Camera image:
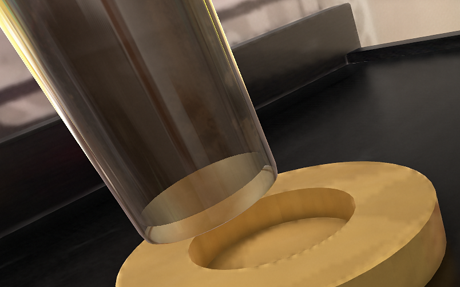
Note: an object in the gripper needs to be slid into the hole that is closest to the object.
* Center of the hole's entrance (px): [270, 224]
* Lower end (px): [211, 204]
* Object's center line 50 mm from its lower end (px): [141, 71]
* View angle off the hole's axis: 69°
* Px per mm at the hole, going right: 3.2
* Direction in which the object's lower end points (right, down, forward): [0.42, 0.85, 0.31]
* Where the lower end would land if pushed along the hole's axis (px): [216, 216]
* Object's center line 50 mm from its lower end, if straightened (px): [161, 63]

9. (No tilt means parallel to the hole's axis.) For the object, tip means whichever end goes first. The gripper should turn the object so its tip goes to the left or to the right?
So the tip goes to the left.

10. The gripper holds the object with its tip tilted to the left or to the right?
The tip is tilted to the right.

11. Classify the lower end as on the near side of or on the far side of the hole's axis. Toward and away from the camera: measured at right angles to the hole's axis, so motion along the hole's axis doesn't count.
Far side

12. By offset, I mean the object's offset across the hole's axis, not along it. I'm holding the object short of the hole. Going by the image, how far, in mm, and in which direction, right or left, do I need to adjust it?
16.0 mm, right

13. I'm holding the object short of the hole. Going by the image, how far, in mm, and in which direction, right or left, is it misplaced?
16.0 mm, left
